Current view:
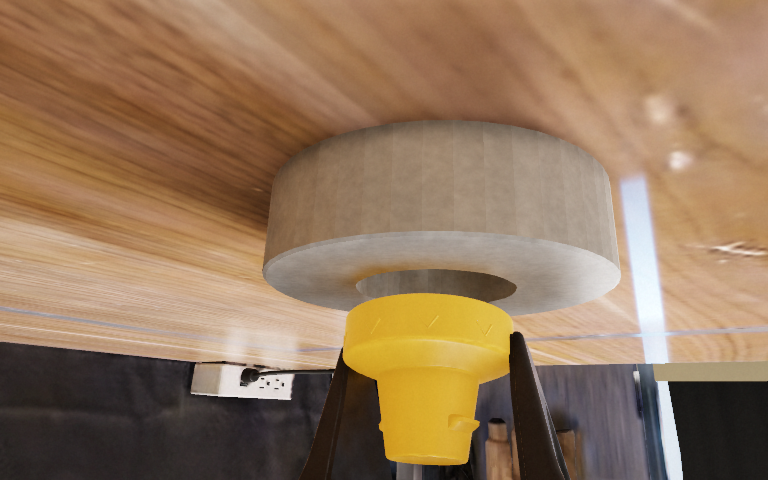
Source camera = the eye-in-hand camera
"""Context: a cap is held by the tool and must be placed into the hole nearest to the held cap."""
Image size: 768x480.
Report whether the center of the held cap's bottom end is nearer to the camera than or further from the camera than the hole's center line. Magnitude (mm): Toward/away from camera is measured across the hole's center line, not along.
Nearer, 11.0 mm
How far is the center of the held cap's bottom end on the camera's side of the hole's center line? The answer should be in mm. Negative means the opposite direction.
+11.0
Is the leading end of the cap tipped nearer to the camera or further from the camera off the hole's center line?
Further
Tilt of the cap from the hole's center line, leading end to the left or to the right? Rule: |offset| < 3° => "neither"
neither
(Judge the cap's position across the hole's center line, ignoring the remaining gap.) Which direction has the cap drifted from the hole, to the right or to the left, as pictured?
It has drifted to the left.
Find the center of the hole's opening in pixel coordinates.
[435, 290]
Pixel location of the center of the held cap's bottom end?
[428, 325]
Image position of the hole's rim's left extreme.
[356, 289]
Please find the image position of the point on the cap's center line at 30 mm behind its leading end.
[426, 457]
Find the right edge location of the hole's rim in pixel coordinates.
[516, 291]
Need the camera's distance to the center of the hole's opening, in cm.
13.8 cm
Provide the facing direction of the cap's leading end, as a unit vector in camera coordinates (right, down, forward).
[0.06, -0.87, 0.48]
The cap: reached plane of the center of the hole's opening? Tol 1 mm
No
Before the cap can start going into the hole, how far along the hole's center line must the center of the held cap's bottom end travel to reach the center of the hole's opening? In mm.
11.4 mm
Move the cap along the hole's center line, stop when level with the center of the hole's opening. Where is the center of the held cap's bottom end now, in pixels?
[428, 280]
